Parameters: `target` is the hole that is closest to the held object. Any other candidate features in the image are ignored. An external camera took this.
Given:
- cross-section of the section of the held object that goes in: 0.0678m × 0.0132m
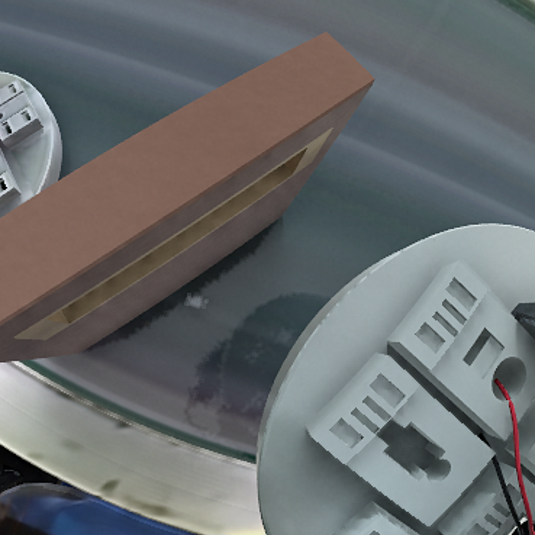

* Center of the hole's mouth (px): [185, 239]
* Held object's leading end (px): [328, 305]
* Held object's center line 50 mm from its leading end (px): [467, 432]
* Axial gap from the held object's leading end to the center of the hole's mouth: 3.18 cm
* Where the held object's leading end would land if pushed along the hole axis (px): [242, 196]
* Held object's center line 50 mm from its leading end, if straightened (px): [441, 449]

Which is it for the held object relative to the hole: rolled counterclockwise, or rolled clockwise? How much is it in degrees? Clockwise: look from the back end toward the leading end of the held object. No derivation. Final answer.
Counterclockwise, 8 degrees

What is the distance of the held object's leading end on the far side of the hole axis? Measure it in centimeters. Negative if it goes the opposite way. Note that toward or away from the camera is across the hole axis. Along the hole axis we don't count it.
-0.12

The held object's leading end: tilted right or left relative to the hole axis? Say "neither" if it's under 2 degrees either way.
Left

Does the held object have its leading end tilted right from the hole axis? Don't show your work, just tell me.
No

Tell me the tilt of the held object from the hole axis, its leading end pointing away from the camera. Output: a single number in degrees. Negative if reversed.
3

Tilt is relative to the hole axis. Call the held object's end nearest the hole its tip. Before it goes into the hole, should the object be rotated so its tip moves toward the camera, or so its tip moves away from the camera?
It should be rotated so its tip moves toward the camera.
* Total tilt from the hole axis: 9 degrees
